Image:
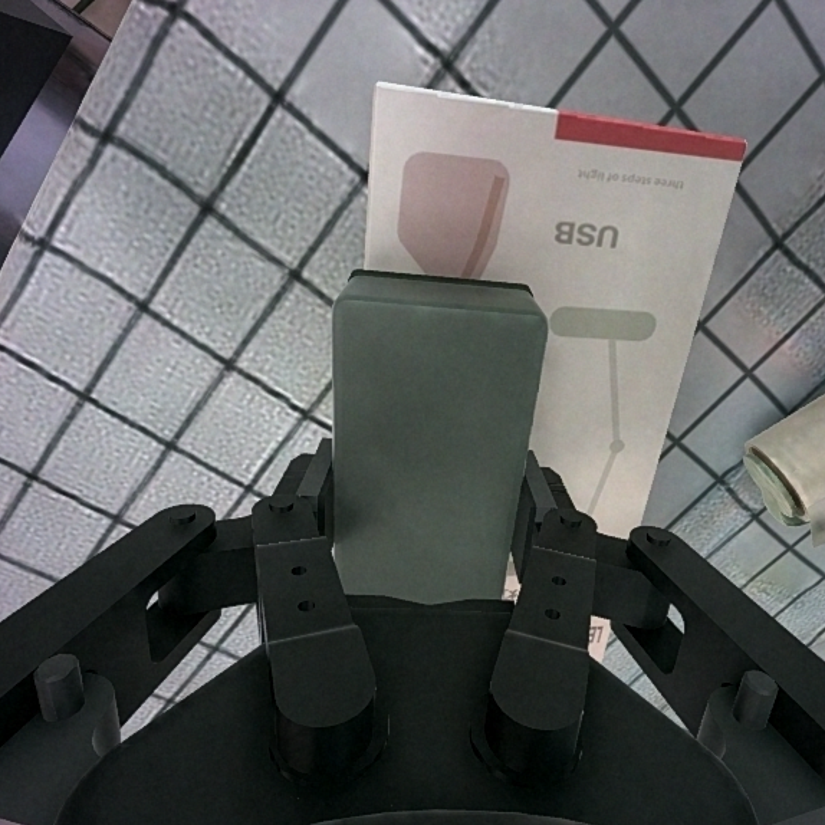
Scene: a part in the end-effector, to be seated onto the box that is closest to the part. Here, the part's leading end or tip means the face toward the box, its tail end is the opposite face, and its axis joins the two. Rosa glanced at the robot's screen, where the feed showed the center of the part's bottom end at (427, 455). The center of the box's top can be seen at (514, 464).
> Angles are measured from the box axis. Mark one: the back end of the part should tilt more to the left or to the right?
right

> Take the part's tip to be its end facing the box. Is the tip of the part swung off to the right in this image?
Yes.

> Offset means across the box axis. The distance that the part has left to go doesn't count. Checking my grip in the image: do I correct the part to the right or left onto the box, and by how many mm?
Right, 25.4 mm

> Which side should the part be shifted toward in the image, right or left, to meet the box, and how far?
Right, 25.4 mm

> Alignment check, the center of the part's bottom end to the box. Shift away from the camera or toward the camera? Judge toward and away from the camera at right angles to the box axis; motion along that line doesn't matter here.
away

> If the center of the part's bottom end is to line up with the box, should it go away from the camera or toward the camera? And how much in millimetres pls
away, 13.7 mm

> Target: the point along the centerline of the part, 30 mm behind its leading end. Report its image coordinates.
(426, 515)

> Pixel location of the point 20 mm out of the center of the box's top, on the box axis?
(528, 499)

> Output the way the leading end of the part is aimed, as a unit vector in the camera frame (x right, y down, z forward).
[-0.05, -0.45, 0.89]

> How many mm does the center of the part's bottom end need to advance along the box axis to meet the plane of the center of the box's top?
3.6 mm

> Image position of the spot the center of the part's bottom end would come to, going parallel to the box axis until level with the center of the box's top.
(427, 449)

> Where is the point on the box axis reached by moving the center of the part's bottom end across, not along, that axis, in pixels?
(516, 470)
